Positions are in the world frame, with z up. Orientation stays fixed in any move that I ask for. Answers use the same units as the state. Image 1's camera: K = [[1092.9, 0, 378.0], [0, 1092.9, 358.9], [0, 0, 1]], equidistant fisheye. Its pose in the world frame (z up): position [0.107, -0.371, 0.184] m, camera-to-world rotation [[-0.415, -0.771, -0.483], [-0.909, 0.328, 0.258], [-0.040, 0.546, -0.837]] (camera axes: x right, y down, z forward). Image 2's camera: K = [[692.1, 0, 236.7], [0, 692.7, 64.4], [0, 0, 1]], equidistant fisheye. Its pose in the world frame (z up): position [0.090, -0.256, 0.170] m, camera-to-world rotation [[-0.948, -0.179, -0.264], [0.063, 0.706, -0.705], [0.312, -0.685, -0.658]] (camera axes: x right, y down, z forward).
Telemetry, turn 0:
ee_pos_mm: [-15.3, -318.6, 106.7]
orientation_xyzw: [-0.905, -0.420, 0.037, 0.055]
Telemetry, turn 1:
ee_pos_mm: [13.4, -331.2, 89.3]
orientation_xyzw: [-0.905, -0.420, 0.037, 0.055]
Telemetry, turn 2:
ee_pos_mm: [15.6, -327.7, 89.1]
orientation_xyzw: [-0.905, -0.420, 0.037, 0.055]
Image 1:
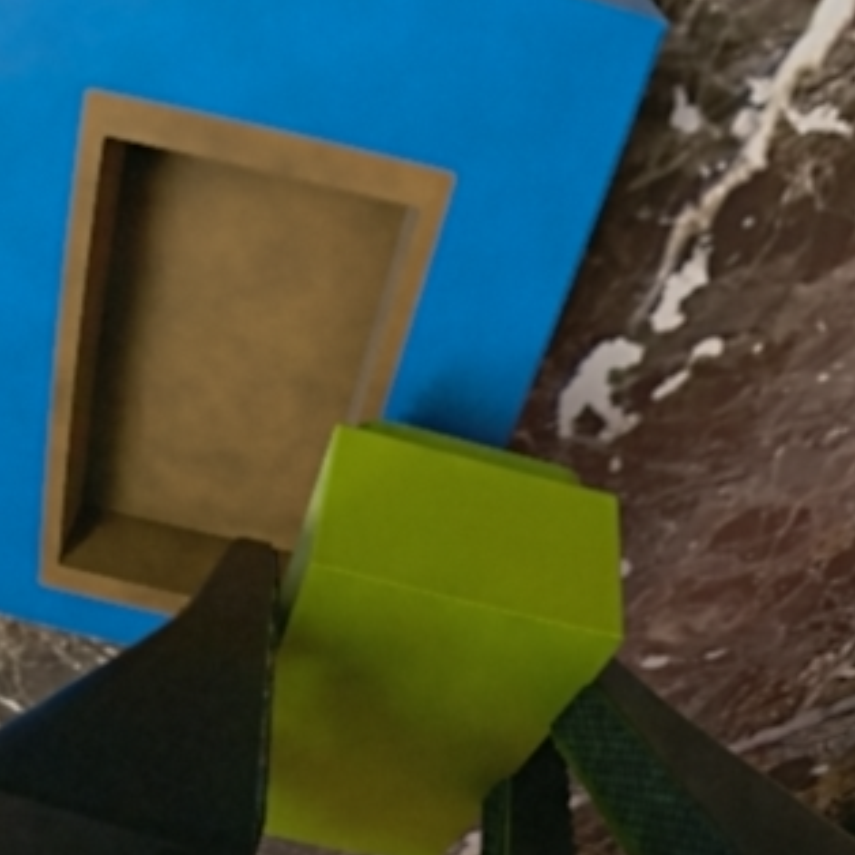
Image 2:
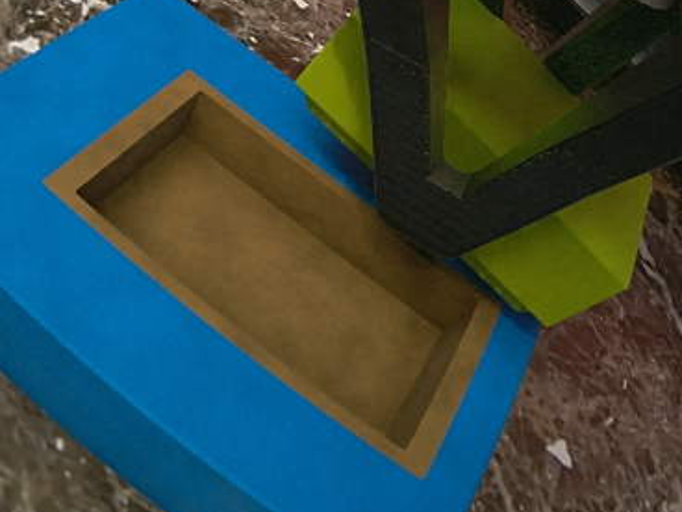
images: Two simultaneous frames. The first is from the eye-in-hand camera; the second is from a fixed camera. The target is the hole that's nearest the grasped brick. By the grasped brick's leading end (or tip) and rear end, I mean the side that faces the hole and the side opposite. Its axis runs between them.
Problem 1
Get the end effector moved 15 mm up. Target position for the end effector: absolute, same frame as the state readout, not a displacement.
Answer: [15.6, -327.7, 104.1]
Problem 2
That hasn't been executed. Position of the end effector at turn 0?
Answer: [-15.3, -318.6, 106.7]
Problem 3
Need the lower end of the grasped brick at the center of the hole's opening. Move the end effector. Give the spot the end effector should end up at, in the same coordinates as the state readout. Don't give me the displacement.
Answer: [44.2, -313.4, 78.7]
